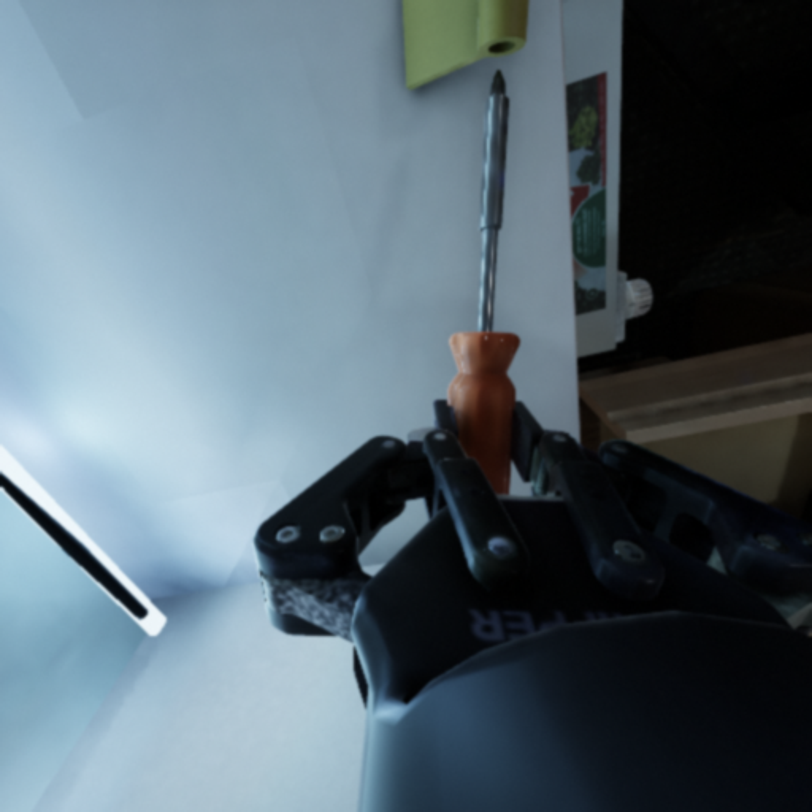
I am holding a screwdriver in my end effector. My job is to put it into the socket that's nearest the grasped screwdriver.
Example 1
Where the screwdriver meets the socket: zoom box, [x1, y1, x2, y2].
[420, 0, 600, 180]
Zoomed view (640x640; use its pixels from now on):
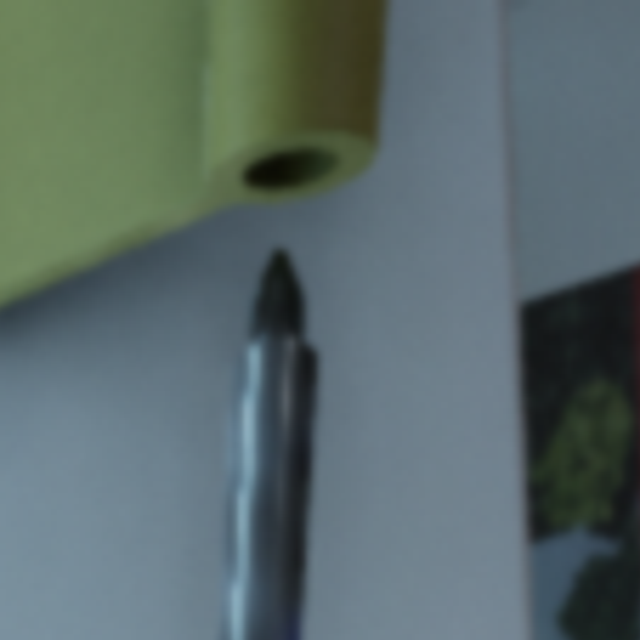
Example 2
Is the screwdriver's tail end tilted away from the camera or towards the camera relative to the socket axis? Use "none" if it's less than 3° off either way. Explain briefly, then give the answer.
If it were straight, the screwdriver would be seen about 75° from end-on
It's seen about 56° from end-on
Its tail end leans 75 - 56 = 19° towards the camera, so its leading end points away from the camera
=> towards
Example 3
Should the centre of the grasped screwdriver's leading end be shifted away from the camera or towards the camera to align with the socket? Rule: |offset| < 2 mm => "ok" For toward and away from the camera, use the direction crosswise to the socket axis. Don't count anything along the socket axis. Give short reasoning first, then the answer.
Leading end at (280, 250), socket at (289, 169)
Gap along the axis ≈ 6.4 mm
Pushed straight in, it lands at (284, 172)
Its miss has a component of 1.3 px away from the camera
Scale that way ≈ 3.75 px/mm
Offset = 1.3 / 3.75 = 0.3 mm
=> ok
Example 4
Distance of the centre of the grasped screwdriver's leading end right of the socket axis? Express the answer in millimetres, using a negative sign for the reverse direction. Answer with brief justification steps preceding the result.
Leading end at (280, 250), socket at (289, 169)
Gap along the axis ≈ 6.4 mm
Pushed straight in, it lands at (284, 172)
Its miss has a component of 5.7 px left
Scale that way ≈ 9.7 px/mm
Offset = 5.7 / 9.7 = 0.6 mm
=> -0.6
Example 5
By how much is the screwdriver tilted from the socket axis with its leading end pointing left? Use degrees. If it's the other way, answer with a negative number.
-1
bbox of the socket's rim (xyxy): [242, 148, 338, 189]
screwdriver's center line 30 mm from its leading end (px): (264, 549)
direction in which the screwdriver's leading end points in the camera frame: [0.02, -0.99, -0.16]
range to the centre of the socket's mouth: 19.7 cm
